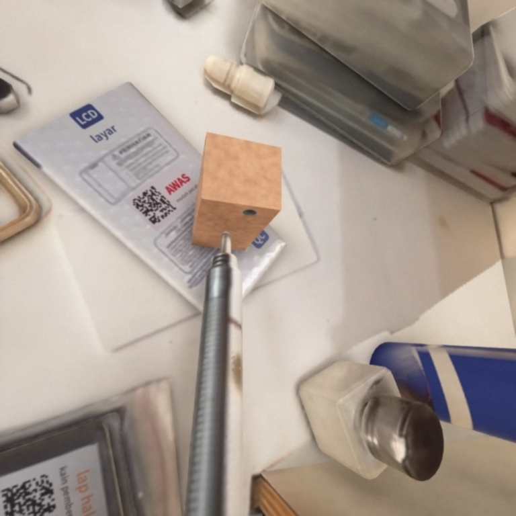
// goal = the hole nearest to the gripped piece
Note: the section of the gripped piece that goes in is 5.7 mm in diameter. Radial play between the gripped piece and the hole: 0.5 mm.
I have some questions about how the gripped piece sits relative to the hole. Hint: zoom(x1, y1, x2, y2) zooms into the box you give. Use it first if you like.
zoom(190, 180, 300, 290)
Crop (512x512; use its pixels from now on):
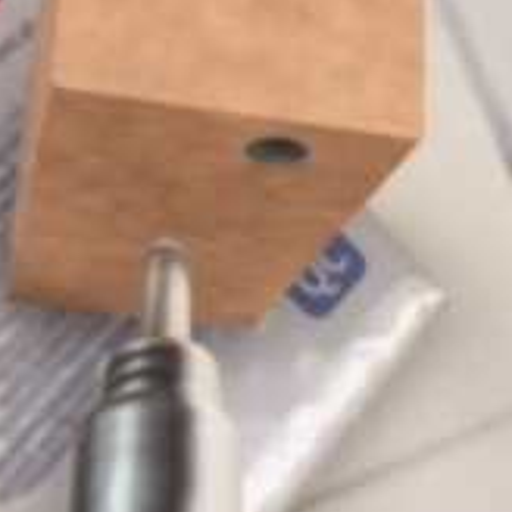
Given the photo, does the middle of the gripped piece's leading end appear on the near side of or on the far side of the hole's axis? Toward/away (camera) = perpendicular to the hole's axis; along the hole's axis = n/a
Far side
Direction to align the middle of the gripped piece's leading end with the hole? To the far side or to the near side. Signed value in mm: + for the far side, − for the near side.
-13
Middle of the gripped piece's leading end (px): (167, 254)
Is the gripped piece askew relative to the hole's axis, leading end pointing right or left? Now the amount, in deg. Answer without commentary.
Left, 1°
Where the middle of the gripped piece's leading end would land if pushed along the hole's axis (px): (170, 193)
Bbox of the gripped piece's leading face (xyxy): [145, 238, 189, 269]
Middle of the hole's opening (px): (276, 151)
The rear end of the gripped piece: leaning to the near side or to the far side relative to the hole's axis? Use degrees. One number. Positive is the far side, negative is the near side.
-24
